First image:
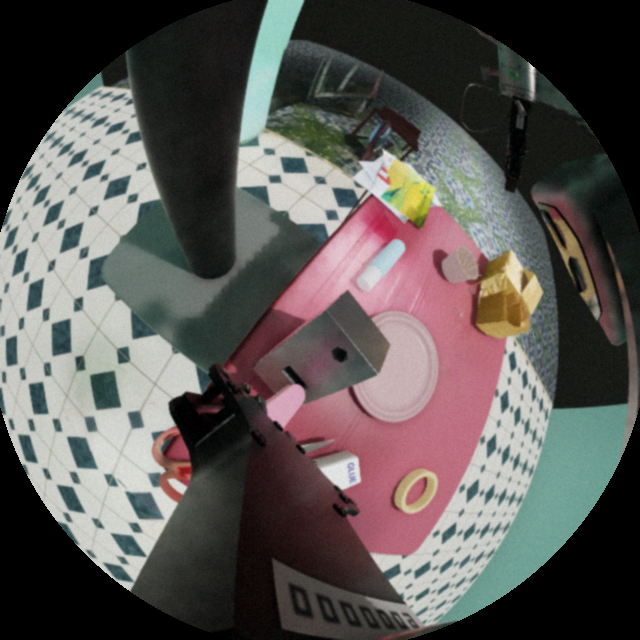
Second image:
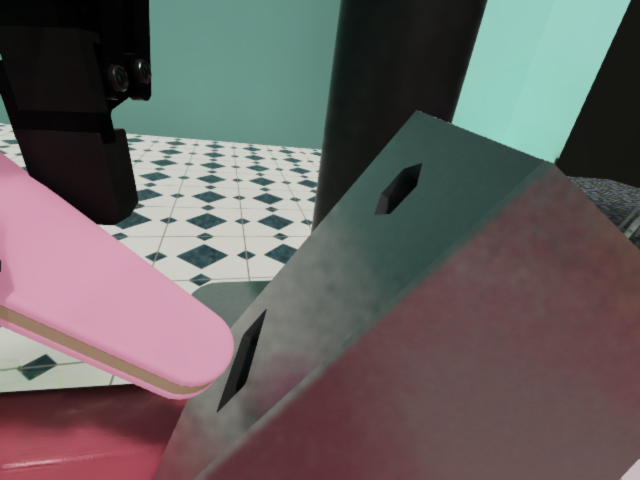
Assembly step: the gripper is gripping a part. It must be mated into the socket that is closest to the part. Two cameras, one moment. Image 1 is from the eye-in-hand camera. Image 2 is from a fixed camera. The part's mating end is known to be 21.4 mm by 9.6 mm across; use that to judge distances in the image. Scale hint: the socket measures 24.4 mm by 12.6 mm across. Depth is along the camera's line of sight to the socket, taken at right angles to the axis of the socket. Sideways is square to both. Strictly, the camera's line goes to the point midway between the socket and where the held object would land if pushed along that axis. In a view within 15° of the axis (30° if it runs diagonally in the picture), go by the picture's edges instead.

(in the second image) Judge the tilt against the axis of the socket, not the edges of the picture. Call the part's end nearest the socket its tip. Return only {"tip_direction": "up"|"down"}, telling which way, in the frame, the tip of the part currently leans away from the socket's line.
{"tip_direction": "down"}

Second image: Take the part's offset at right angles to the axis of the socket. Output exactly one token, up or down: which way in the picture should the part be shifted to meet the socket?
up

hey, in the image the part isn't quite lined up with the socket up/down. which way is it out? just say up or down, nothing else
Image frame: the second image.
down

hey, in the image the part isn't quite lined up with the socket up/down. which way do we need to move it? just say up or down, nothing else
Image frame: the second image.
up

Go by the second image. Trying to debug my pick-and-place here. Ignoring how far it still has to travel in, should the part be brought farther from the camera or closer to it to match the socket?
Farther

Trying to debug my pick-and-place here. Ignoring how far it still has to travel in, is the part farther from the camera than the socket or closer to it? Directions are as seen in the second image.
Closer

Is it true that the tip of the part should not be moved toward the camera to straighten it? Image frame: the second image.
Yes

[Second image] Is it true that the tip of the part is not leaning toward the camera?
No

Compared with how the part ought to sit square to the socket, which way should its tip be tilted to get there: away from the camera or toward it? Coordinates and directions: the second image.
Away from the camera
